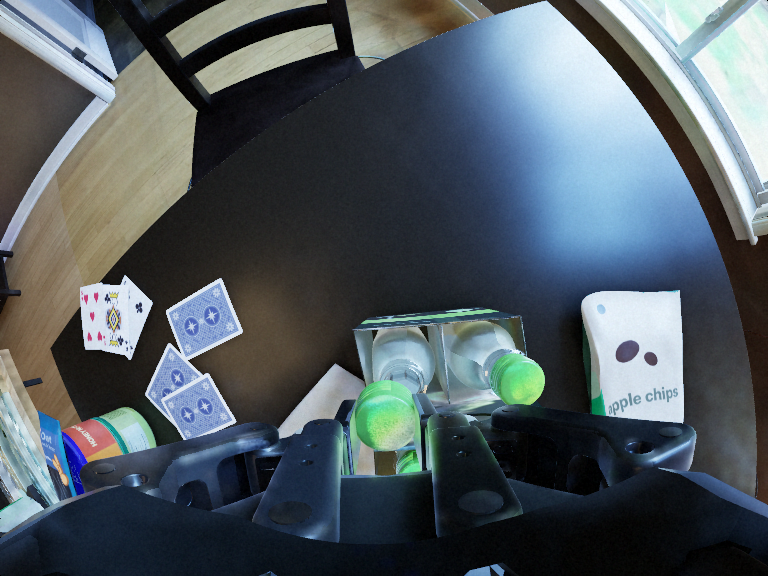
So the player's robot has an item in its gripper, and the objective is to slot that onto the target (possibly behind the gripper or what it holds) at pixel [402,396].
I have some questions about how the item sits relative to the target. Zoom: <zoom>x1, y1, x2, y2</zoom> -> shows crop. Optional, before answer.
<zoom>340, 350, 460, 470</zoom>
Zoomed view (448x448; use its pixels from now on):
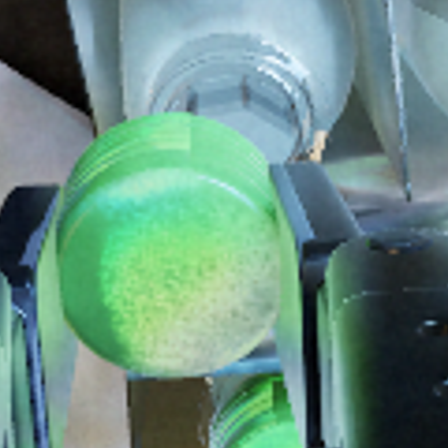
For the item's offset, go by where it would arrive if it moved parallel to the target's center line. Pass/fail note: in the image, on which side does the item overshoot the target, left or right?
Left
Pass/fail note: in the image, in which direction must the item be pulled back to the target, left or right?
Right
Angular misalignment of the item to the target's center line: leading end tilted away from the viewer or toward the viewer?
Toward
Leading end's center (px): [172, 214]
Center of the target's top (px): [233, 174]
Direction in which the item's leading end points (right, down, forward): [0.02, -0.04, 1.00]
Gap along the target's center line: 15.9 mm
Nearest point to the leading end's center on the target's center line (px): [235, 215]
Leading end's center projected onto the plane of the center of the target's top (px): [175, 173]
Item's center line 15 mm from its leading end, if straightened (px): [167, 262]
